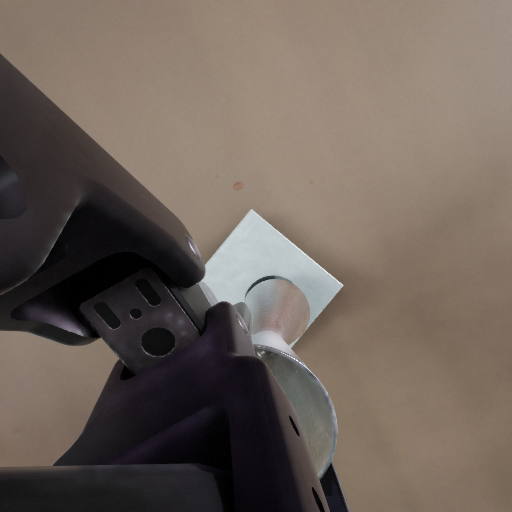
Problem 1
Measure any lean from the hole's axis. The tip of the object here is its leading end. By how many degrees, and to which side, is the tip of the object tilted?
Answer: 7° to the right
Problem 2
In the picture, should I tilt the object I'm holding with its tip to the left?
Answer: Yes
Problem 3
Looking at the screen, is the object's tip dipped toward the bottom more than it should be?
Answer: No
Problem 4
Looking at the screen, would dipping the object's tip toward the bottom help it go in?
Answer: Yes
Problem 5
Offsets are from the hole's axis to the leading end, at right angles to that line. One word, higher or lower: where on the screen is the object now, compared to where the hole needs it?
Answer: higher
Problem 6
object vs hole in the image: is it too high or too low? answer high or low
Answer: high
